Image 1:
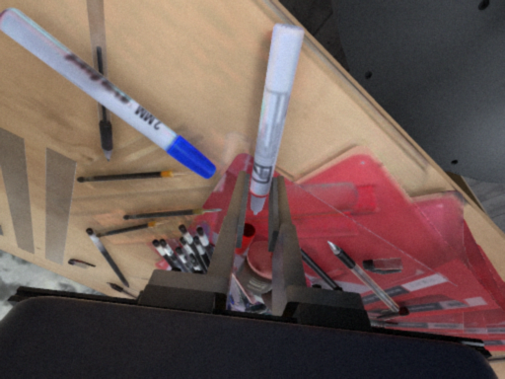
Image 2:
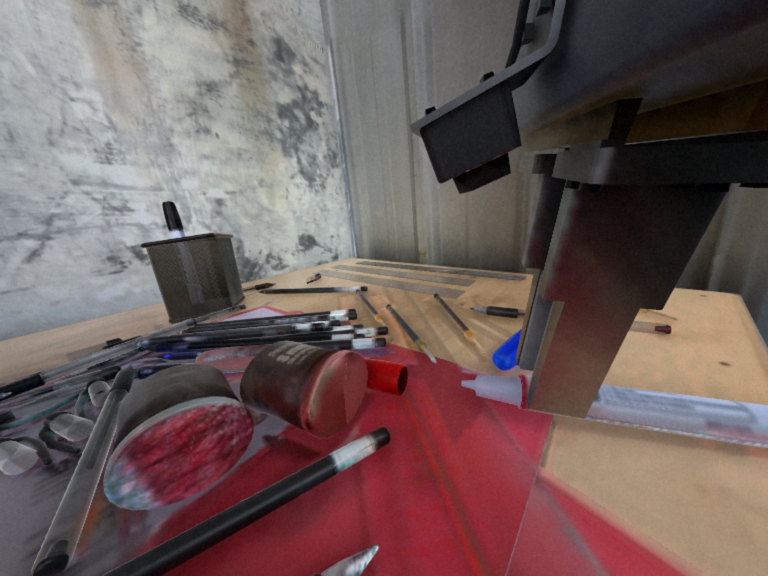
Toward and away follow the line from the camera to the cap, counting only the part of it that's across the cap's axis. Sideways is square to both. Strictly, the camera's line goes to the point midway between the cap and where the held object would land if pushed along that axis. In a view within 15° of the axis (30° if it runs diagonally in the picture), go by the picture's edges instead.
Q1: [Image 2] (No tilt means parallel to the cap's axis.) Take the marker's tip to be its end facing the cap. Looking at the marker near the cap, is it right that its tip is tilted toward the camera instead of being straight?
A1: Yes
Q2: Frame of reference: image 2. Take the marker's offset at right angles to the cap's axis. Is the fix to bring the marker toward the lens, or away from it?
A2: Away from the lens, 3.3 mm.
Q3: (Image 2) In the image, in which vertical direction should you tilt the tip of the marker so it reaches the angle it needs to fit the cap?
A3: Up
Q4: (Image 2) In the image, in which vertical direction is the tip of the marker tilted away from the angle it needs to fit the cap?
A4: Down
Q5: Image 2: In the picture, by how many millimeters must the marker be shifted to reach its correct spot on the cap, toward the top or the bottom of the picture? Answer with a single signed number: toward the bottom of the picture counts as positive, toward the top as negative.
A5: +4.1 mm
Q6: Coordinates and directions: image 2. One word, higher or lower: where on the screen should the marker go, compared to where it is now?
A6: lower
